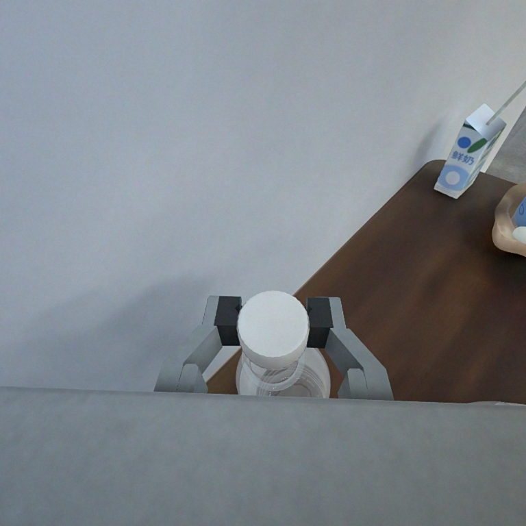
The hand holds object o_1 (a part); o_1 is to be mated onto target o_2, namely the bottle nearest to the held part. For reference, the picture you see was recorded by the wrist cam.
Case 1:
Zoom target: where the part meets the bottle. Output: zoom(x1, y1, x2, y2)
zoom(180, 270, 330, 420)
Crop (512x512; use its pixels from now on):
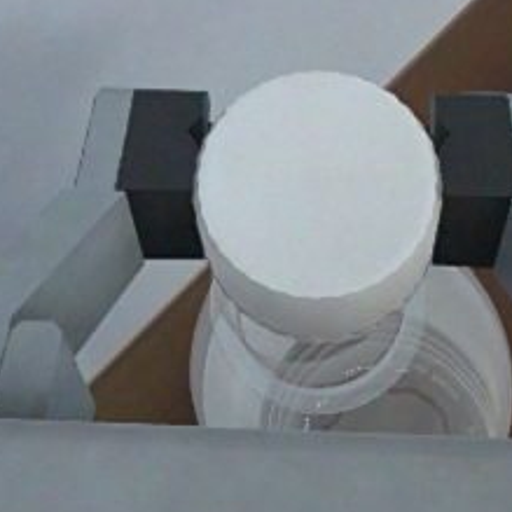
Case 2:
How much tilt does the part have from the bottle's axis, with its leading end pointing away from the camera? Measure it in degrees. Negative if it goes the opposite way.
+3
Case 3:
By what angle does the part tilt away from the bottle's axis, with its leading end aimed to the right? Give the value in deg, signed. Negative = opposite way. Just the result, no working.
-6
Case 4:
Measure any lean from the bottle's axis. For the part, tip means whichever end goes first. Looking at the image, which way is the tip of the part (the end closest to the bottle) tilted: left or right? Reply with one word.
left
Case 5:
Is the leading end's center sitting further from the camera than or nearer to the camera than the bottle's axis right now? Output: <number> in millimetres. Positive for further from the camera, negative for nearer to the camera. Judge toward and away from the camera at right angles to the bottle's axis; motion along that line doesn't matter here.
+2.7
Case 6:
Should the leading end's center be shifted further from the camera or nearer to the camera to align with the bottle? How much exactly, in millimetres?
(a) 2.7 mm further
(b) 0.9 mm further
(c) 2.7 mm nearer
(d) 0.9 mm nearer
c
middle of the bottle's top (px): x=316, y=292
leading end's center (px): x=318, y=226
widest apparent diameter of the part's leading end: 228 px
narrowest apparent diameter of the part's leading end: 221 px
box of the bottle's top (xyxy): [210, 188, 426, 410]
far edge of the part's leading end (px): x=280, y=128
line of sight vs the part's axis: 19°
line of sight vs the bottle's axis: 17°
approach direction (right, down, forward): [0.15, 0.56, 0.82]
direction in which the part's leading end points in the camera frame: [0.05, 0.56, 0.83]
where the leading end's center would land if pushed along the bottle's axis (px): x=332, y=266
